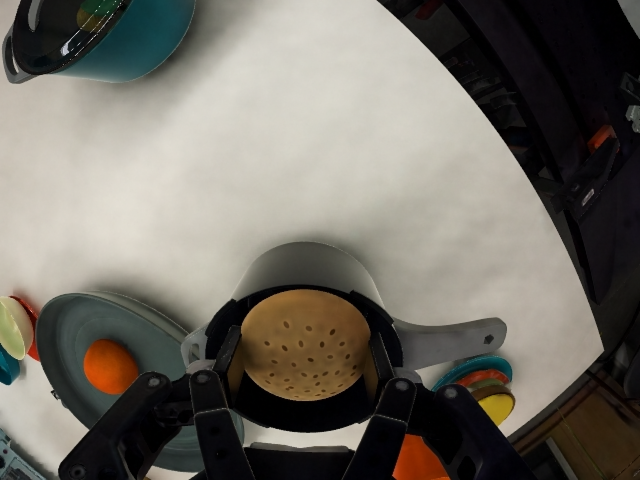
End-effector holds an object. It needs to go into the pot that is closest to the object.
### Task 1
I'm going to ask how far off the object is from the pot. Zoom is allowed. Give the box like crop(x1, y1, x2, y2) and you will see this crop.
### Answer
crop(40, 80, 430, 470)
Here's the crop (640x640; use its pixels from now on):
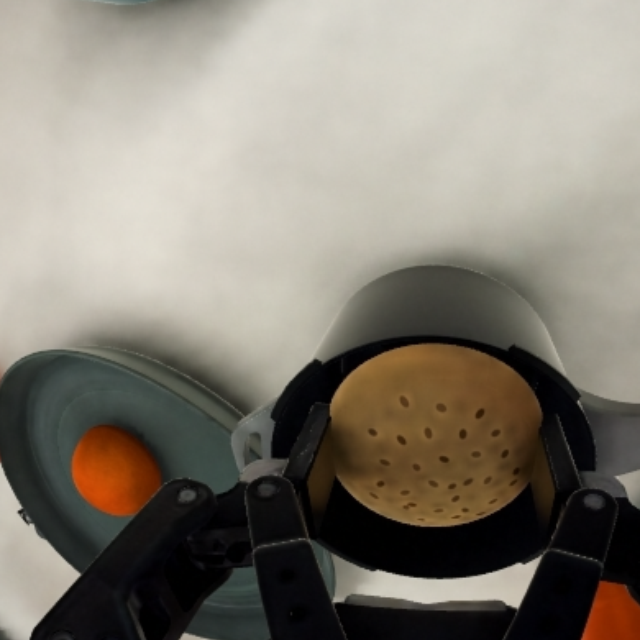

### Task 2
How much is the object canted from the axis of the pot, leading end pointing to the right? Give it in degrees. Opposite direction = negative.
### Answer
0.9

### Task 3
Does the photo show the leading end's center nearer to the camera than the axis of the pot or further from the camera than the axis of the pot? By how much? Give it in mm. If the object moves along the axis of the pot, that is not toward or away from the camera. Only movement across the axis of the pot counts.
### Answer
nearer, 25 mm

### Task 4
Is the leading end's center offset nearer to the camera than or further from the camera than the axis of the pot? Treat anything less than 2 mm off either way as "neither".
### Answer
nearer

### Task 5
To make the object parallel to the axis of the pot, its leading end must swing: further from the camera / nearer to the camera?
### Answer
further
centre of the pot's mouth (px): (432, 482)
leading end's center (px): (434, 433)
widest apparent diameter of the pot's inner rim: 315 px
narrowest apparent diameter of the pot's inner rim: 234 px
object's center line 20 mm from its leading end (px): (430, 479)
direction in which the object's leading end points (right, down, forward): [0.02, -0.38, 0.92]
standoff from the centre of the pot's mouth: 4 mm
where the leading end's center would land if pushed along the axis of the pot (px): (435, 425)
